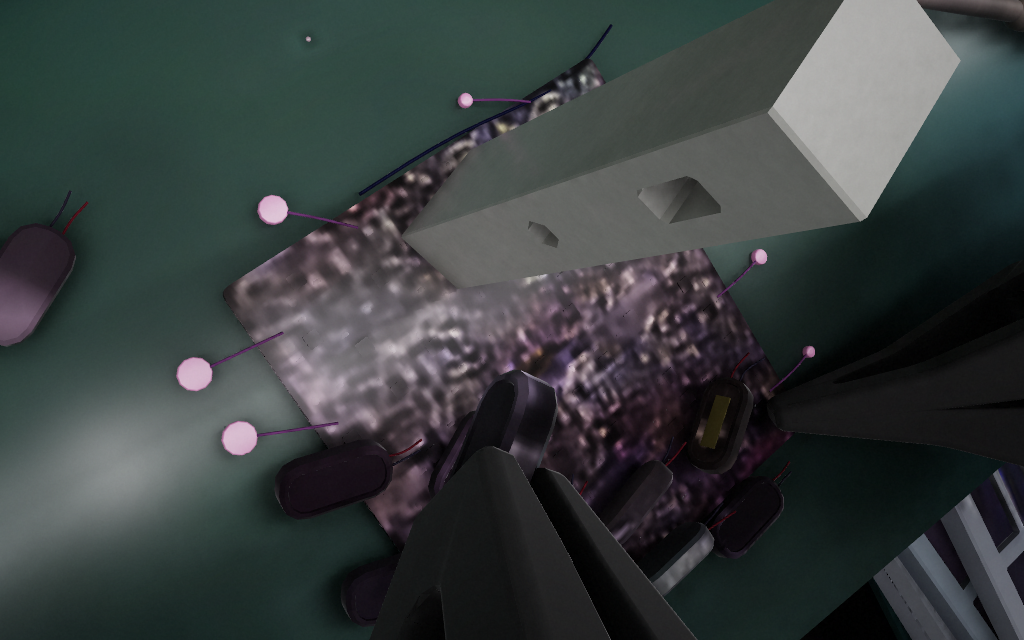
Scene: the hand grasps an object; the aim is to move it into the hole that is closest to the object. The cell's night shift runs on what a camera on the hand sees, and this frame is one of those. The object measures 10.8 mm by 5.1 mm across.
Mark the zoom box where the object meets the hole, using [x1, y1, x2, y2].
[420, 0, 930, 510]
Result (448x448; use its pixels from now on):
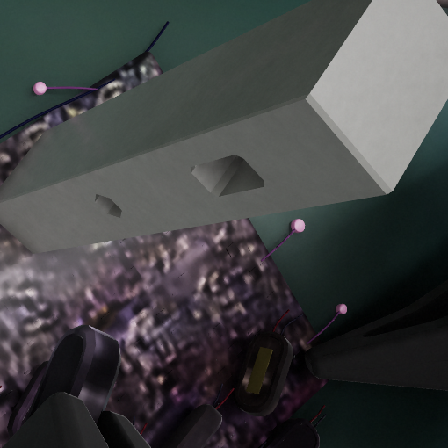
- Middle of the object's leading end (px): (96,330)
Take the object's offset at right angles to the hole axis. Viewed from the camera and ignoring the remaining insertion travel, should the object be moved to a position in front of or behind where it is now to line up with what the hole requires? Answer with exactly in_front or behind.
behind
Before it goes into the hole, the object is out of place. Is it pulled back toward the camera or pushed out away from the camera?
Pulled back
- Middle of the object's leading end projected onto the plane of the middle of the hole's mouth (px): (216,159)
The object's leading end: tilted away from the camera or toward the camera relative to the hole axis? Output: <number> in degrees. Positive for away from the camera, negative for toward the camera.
-9
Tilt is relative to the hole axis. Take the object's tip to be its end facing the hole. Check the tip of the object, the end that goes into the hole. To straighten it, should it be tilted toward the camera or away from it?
Away from it
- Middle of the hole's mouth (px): (226,176)
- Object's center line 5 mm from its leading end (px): (82,367)
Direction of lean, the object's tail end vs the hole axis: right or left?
Right
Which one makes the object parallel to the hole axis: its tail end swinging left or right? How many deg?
14° left
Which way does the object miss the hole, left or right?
left
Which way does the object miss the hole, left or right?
left
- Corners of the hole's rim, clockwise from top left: (186,168), (238,153), (268,185), (214,197)
